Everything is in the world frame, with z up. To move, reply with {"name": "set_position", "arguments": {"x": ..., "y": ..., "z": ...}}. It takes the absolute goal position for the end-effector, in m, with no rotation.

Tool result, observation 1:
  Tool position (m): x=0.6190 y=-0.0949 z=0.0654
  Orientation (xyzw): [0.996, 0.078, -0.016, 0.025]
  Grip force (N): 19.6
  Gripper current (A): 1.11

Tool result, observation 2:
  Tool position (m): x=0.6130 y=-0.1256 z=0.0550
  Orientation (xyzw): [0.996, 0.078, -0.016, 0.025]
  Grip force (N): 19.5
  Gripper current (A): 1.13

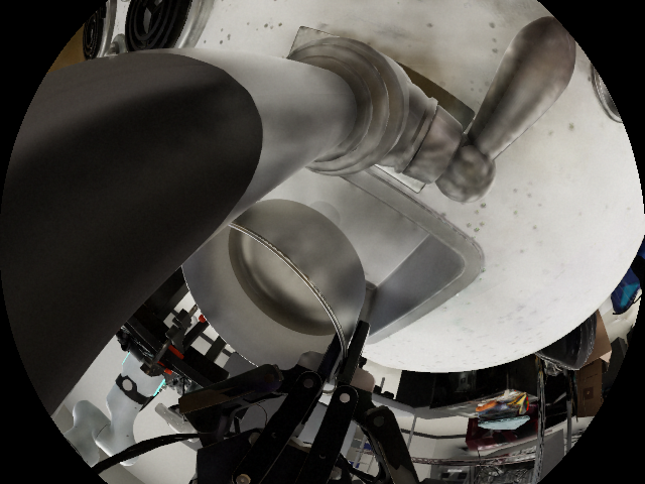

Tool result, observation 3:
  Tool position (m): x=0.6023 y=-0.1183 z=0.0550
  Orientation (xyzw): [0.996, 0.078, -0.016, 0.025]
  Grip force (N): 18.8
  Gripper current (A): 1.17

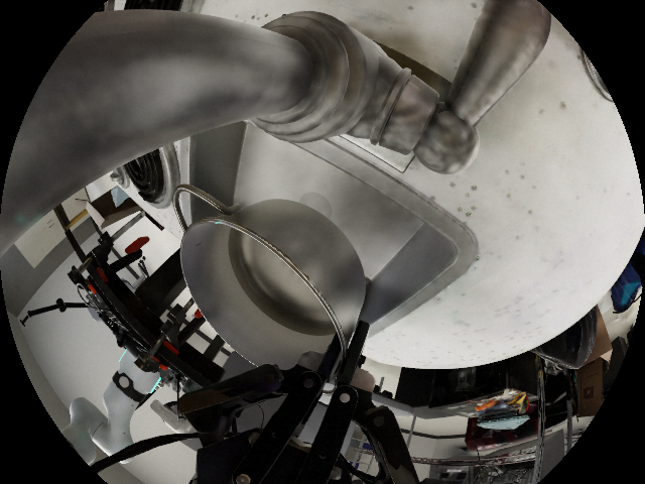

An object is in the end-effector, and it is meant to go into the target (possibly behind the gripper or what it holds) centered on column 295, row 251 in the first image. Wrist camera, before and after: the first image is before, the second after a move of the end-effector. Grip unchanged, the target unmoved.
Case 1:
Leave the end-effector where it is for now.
{"name": "set_position", "arguments": {"x": 0.6023, "y": -0.1183, "z": 0.0550}}
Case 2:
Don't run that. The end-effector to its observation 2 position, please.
{"name": "set_position", "arguments": {"x": 0.6130, "y": -0.1256, "z": 0.0550}}
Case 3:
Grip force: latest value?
18.8 N
